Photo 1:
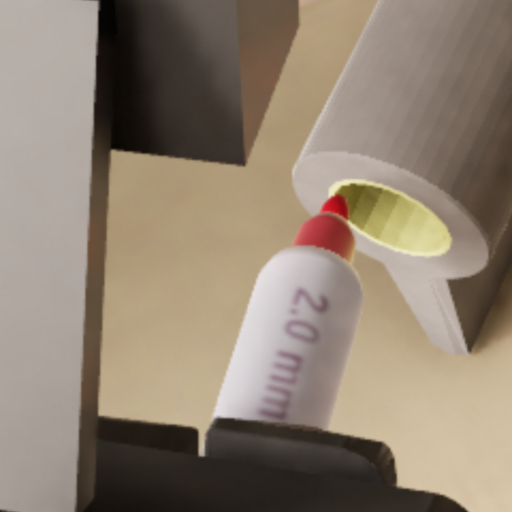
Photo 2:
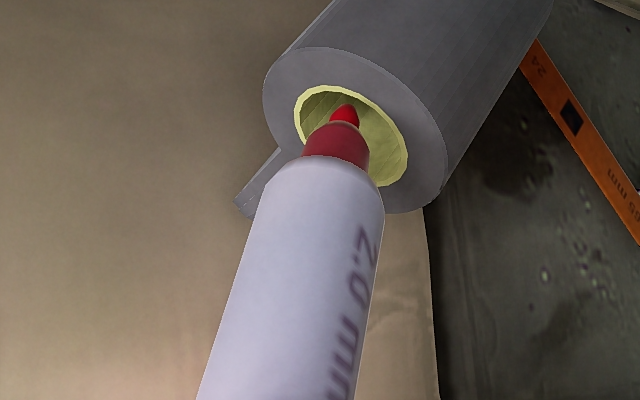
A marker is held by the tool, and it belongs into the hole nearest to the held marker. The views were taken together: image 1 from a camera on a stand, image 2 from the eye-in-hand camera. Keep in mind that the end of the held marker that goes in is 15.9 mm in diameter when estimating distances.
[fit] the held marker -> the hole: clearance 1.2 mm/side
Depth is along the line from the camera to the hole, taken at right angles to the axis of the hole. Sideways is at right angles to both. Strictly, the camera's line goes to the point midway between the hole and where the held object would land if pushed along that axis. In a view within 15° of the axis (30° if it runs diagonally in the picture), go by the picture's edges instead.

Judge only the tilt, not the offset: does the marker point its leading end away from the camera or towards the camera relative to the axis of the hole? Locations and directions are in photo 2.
Away
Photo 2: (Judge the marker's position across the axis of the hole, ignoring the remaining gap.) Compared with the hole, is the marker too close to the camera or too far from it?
Too close
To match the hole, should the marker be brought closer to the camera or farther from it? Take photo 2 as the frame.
Farther
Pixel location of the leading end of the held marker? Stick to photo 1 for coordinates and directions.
(339, 197)
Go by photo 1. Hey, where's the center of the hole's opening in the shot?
(389, 218)
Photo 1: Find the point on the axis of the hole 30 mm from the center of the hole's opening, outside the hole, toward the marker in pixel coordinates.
(310, 382)
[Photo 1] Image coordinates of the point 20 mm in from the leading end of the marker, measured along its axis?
(310, 293)
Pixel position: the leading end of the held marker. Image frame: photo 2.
(347, 108)
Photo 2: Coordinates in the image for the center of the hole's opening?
(349, 138)
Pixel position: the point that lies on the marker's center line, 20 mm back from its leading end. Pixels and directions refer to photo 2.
(322, 211)
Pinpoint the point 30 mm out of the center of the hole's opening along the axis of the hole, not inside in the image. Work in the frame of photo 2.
(243, 276)
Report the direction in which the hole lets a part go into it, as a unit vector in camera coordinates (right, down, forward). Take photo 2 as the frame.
[0.50, -0.67, 0.55]
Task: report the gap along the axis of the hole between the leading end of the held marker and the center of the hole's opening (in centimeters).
0.33
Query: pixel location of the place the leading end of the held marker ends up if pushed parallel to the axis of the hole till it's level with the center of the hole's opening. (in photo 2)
(358, 94)
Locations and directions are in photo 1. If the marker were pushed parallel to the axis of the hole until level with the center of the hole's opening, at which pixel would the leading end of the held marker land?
(348, 180)
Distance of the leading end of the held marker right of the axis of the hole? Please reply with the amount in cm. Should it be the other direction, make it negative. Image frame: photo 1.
-0.82
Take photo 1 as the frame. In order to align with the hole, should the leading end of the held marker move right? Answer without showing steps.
Yes
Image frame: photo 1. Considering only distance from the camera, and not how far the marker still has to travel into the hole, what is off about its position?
It is too close to the camera
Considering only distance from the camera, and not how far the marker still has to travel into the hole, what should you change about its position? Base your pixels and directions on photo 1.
Move it farther from the camera
